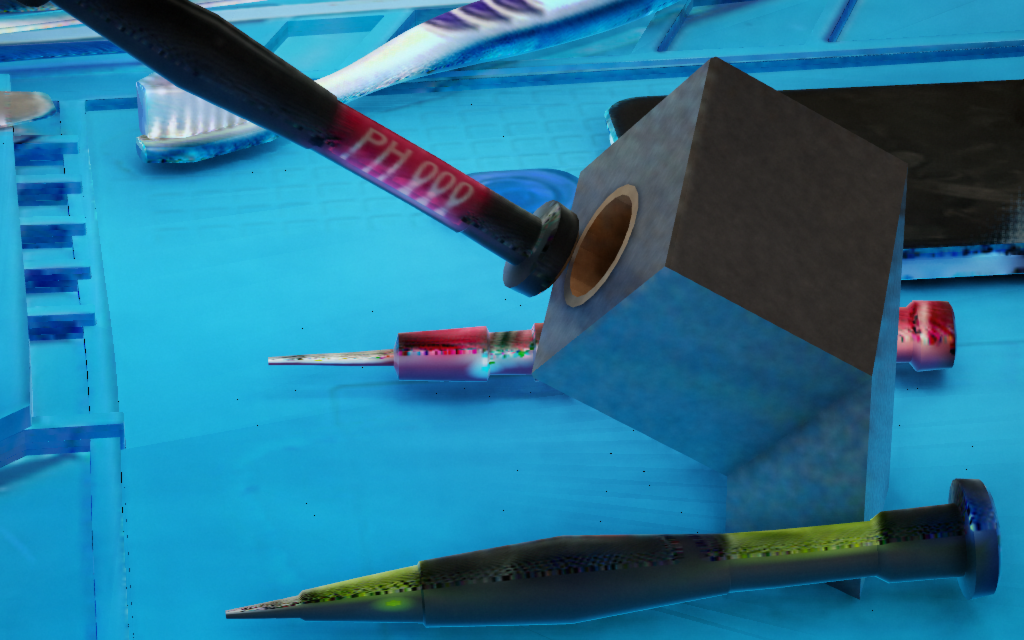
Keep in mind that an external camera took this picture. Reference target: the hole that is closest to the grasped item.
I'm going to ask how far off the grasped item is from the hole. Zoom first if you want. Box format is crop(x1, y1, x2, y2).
crop(300, 20, 780, 500)
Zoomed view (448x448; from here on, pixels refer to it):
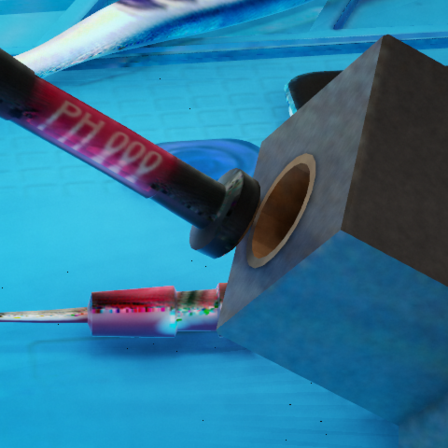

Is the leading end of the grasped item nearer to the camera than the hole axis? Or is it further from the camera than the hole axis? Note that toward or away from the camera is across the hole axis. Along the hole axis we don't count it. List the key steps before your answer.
Leading end at (237, 221), hole at (280, 210)
Gap along the axis ≈ 2.9 mm
Pushed straight in, it lands at (253, 229)
Its miss has a component of 14.9 px further from the camera
Scale that way ≈ 2.06 px/mm
Offset = 14.9 / 2.06 = 7.2 mm
Answer: Further

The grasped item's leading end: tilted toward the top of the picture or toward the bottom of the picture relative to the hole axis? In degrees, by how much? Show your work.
Leading end at (237, 221)
30 mm back along its center line: (82, 130)
If it were straight, that would be at (76, 137)
The difference has a component of 9.0 px toward the top of the picture
At about 6.41 px/mm, that's 9.0 / 6.41 = 1.4 mm
Its tail end leans asin(1.4 / 30) = 3° that way, so its leading end points toward the bottom of the picture
Answer: Down, 3 deg

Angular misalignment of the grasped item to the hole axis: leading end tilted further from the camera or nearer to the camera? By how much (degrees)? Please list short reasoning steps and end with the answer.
Leading end at (237, 221)
30 mm back along its center line: (82, 130)
If it were straight, that would be at (76, 137)
The difference has a component of 1.7 px nearer to the camera
At about 1.68 px/mm, that's 1.7 / 1.68 = 1.0 mm
Its tail end leans asin(1.0 / 30) = 2° that way, so its leading end points further from the camera
Answer: Further, 2 deg

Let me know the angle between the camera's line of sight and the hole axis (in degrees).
71 deg
